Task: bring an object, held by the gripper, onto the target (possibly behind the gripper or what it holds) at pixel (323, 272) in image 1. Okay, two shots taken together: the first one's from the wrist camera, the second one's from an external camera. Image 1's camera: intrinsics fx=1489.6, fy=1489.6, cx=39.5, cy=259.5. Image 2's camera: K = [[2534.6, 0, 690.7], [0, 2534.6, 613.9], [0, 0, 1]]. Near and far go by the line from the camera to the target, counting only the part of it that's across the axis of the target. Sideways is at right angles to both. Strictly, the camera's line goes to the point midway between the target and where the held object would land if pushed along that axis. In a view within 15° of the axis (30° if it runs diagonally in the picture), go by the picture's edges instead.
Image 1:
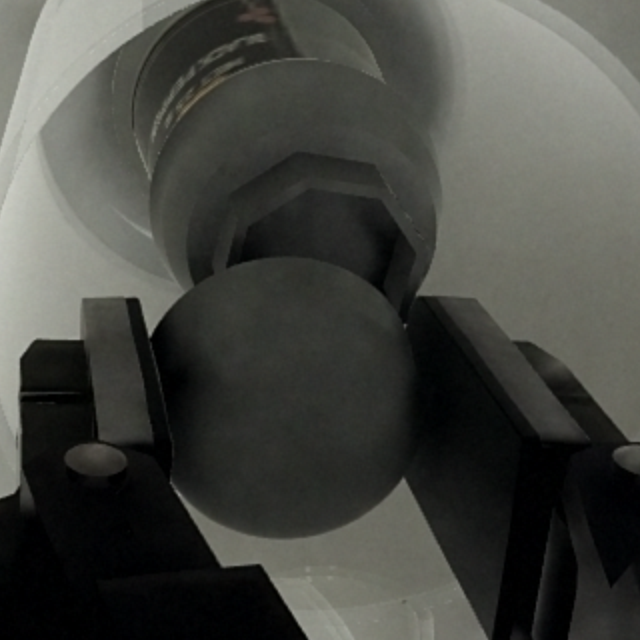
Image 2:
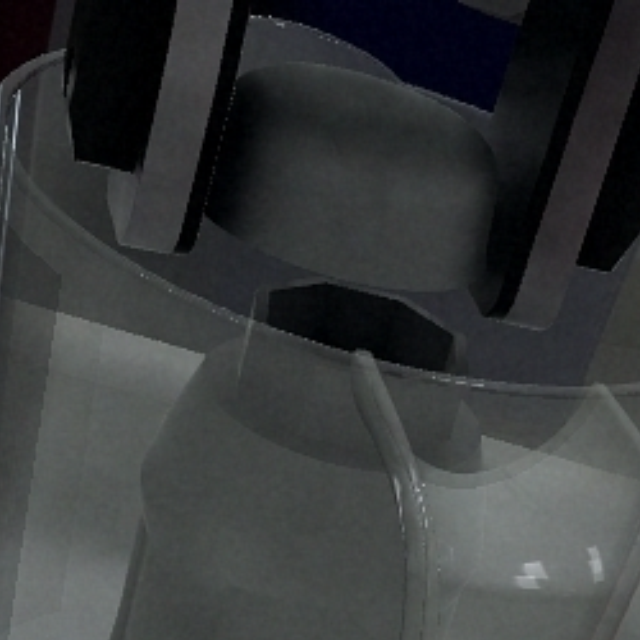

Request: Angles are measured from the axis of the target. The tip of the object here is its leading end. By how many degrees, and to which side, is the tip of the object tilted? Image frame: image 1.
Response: 2° to the left
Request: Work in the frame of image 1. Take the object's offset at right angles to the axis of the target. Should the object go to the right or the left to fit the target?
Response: It should go to the right.
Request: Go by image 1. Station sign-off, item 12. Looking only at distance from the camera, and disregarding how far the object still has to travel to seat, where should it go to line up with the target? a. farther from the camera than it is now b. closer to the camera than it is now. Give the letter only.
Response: b
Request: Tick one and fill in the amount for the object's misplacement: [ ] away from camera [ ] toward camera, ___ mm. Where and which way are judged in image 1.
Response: Away from camera, 4.0 mm
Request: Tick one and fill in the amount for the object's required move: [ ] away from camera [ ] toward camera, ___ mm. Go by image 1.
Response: Toward camera, 4.0 mm
